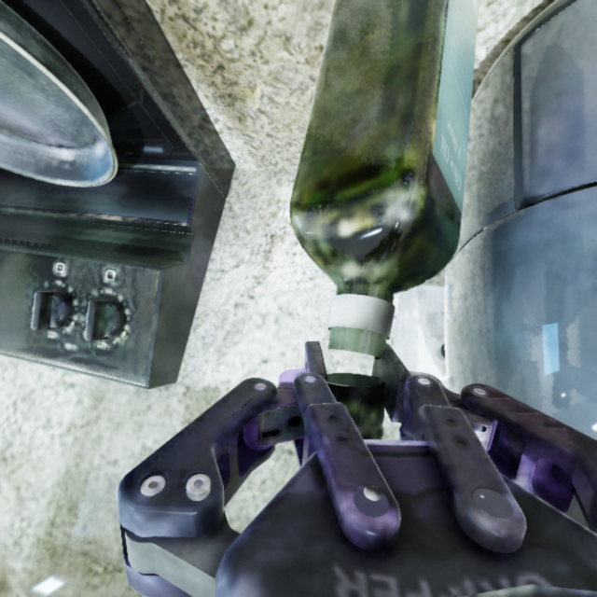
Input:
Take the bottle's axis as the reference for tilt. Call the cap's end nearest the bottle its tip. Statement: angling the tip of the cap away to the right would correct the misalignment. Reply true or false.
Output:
true

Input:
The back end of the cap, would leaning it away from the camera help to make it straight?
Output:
No

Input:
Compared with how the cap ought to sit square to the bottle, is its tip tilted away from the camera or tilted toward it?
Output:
Toward it

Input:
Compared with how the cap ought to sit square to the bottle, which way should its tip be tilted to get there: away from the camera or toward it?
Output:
Away from the camera
